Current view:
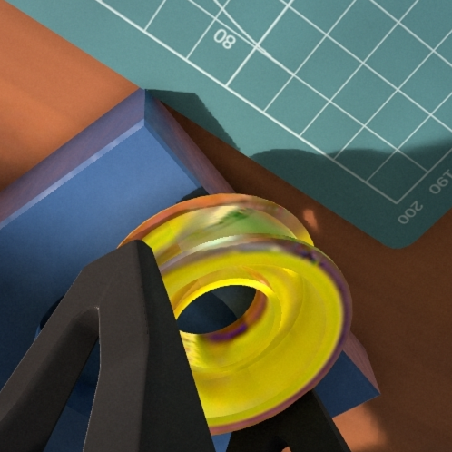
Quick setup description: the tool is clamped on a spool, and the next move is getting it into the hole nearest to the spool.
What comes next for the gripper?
Tilt the spool's rear end 13 degrees left, pivoting on its leading end. Move the spool 15.6 mm left and 25.0 mm to the far side. Then push it straight in.
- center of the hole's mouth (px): (141, 356)
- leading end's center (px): (209, 295)
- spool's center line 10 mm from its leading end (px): (223, 325)
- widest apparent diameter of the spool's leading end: 231 px
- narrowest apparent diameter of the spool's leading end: 174 px
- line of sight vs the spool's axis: 42 degrees
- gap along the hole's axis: 7.9 mm
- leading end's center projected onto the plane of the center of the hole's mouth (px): (207, 272)
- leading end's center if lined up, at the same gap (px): (140, 380)
